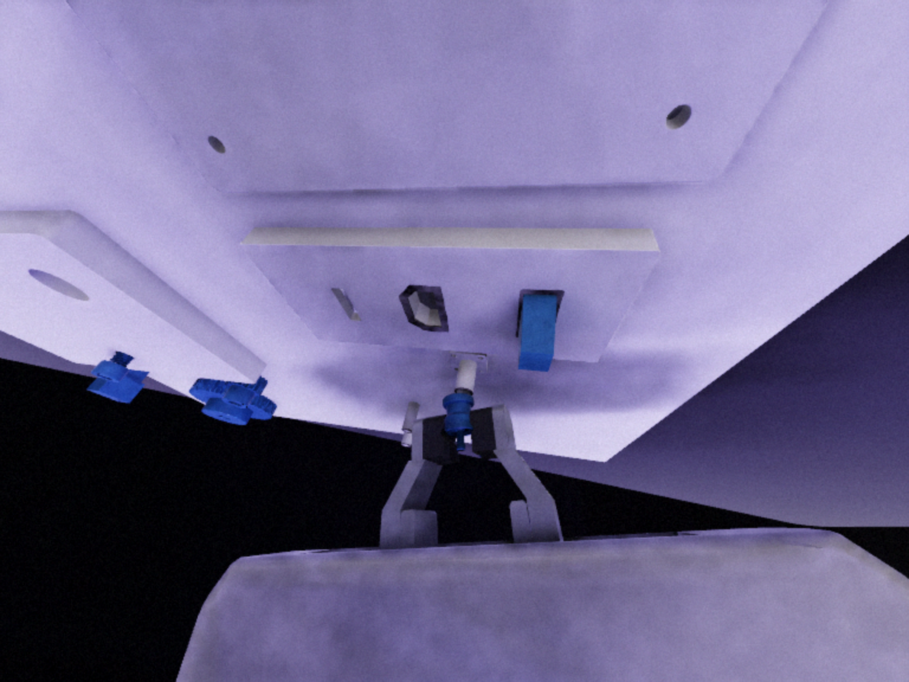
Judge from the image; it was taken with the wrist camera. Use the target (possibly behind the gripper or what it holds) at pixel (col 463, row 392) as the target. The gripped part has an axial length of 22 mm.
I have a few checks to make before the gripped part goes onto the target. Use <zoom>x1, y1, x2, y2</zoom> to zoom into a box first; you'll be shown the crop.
<zoom>410, 370, 530, 490</zoom>
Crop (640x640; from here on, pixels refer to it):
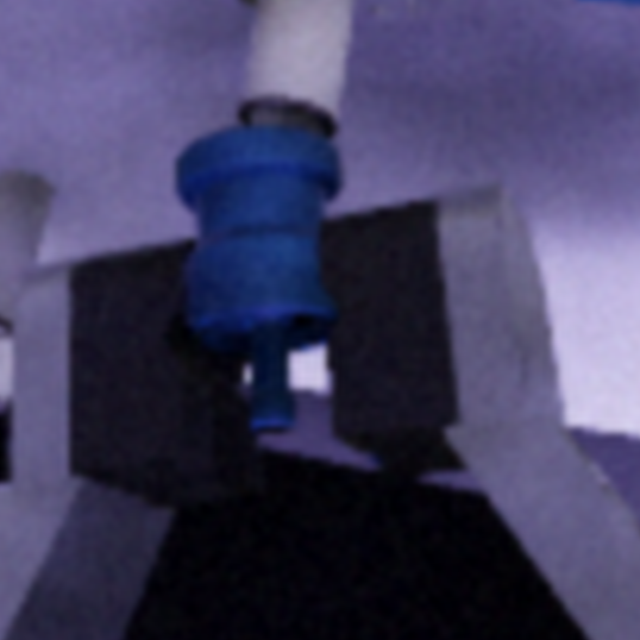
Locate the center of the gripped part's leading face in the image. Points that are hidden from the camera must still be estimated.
(257, 156)
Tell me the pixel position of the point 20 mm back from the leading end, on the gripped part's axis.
(272, 404)
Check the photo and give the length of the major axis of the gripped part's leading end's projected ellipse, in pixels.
166 px
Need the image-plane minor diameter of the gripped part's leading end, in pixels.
64 px
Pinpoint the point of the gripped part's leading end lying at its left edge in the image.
(174, 158)
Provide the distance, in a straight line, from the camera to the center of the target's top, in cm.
13.0 cm
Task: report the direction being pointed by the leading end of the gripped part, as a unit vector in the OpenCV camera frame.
[-0.05, -0.83, 0.55]
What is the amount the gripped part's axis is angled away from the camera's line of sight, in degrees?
67.9°
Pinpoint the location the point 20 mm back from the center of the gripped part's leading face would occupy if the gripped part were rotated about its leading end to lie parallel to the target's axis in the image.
(216, 399)
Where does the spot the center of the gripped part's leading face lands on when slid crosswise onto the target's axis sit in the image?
(281, 156)
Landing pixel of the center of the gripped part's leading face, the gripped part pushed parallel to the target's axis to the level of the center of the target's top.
(263, 124)
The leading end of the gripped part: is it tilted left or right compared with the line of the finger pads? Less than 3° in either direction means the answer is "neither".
neither
